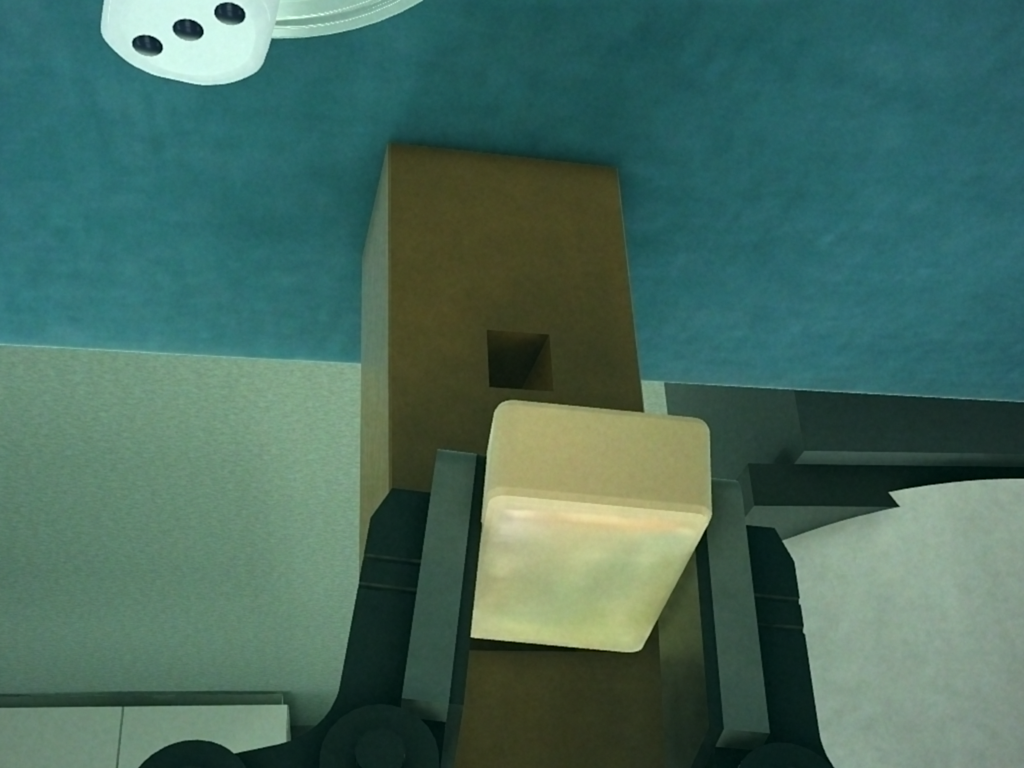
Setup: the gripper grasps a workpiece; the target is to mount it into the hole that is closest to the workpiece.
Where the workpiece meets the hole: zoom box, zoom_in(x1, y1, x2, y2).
zoom_in(290, 308, 750, 768)
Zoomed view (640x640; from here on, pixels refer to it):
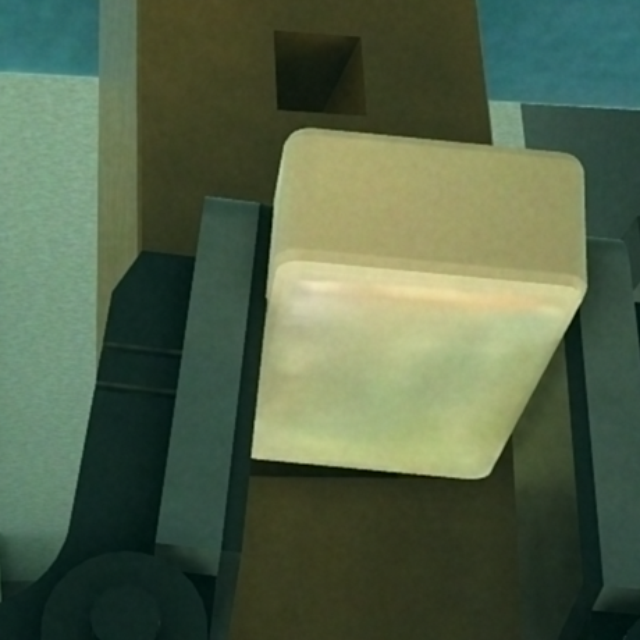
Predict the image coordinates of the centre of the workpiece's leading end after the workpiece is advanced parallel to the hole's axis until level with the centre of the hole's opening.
(318, 467)
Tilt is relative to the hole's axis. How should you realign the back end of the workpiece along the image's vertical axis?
Tilt it down
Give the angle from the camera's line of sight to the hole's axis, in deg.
23.3
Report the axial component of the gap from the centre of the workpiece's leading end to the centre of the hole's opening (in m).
0.0198
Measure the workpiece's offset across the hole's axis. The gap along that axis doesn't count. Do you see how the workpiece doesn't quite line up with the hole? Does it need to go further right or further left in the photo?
It needs to go further right.
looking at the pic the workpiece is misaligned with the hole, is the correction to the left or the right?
to the right
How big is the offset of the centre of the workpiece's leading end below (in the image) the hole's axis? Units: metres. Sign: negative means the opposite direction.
0.0072
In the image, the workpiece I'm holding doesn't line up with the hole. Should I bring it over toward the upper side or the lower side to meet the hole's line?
upper
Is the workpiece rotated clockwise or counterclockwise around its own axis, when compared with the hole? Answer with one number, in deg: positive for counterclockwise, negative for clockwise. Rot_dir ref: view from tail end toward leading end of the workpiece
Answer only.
-8.1
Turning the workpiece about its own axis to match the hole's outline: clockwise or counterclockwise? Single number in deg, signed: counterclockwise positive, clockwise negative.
8.1
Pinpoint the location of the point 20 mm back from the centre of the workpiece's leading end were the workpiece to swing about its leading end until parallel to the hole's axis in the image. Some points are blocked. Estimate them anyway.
(417, 347)
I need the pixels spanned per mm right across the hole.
8.3
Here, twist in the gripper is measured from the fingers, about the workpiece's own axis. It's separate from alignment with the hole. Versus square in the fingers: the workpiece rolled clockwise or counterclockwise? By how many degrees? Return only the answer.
0.4° clockwise
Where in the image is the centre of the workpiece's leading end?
(363, 413)
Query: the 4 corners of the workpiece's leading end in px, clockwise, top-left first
(249, 340), (483, 367), (481, 488), (236, 461)
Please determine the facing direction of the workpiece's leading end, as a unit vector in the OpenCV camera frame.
[-0.10, 0.57, 0.82]
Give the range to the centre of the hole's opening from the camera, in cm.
20.2 cm
